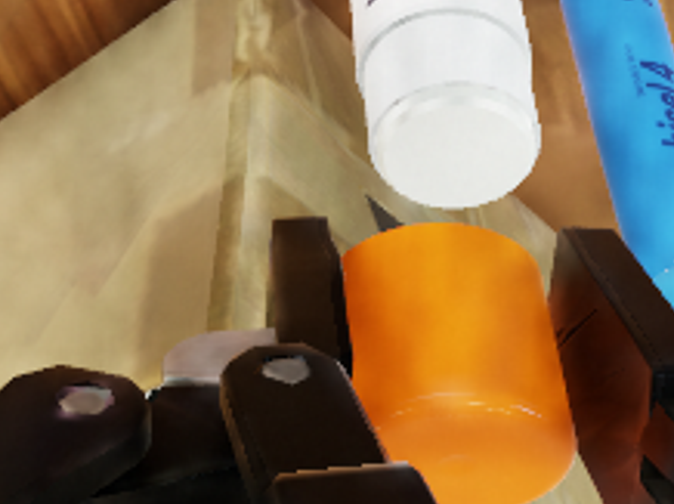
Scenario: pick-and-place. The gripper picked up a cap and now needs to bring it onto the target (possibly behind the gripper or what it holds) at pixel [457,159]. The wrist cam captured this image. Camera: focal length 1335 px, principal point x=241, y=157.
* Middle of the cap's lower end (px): x=431, y=290
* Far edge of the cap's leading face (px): x=440, y=352
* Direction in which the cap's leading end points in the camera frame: [0.01, -0.73, 0.68]
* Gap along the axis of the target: 28 mm
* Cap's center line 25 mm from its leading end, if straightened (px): x=448, y=459
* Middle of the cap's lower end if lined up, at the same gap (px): x=477, y=311
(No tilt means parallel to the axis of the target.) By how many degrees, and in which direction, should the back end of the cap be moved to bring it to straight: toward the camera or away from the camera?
3°, toward the camera
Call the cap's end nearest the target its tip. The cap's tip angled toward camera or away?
toward
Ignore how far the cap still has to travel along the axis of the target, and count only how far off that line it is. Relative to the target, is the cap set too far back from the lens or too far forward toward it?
Too far forward toward the lens, 5 mm.
